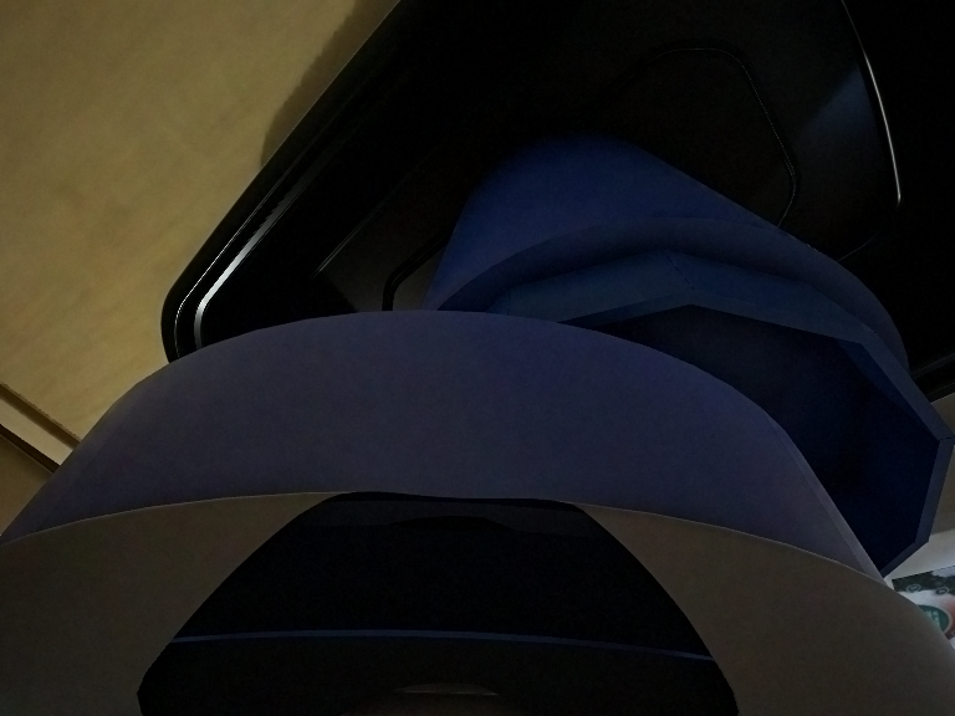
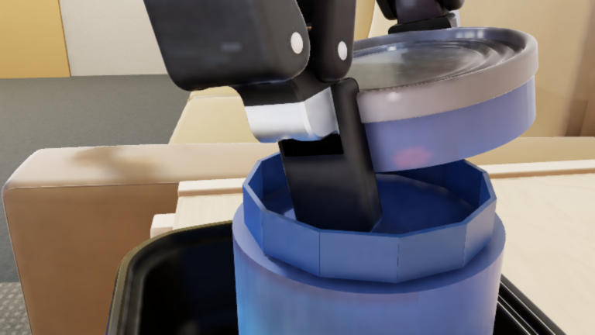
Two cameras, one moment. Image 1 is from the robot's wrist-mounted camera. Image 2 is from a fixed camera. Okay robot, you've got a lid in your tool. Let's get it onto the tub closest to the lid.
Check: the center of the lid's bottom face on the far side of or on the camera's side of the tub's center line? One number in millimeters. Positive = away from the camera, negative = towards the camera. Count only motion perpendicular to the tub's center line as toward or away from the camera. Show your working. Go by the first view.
The first view: leading end at (451, 579), tub at (642, 533)
The second view: leading end at (401, 122), tub at (367, 177)
Let g be the gap along the axis, d the offset away from the first view's camera, and s the offset to the right in the first view
s ≈ -22.9 mm
In the first view it looks 1.5 mm out along the axis: 0.8 g + 0.59 d + 0.13 s = 1.5
In the second view it looks 9.1 mm across the axis (right is positive): -0.98 d - 0.22 s = 9.1
Solving: g = 8.7 mm, d = -4.1 mm
Final answer: -4.1

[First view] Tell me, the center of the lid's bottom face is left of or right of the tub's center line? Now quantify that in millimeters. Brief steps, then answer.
Leading end at (451, 579), tub at (642, 533)
Gap along the axis ≈ 8.8 mm
Pushed straight on, it lands at (459, 515)
Its miss has a component of 181.6 px left
Scale that way ≈ 7.92 px/mm
Offset = 181.6 / 7.92 = 22.9 mm
Final answer: left, 22.9 mm

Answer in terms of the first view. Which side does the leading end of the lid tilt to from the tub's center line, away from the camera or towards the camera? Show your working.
Leading end at (451, 579)
10 mm back along its center line: (445, 685)
If it were straight, that would be at (437, 678)
The difference has a component of 9.2 px away from the camera
At about 5.49 px/mm, that's 9.2 / 5.49 = 1.7 mm
Its tail end leans asin(1.7 / 10) = 10° that way, so its leading end points towards the camera
Final answer: towards

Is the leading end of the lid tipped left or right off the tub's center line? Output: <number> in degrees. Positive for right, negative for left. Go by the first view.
-2
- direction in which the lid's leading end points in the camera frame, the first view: [0.01, -0.65, 0.76]
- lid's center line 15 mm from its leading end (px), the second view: (395, 72)
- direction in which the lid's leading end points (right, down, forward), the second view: [0.18, 0.92, 0.36]
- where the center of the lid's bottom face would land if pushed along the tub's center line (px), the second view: (399, 150)
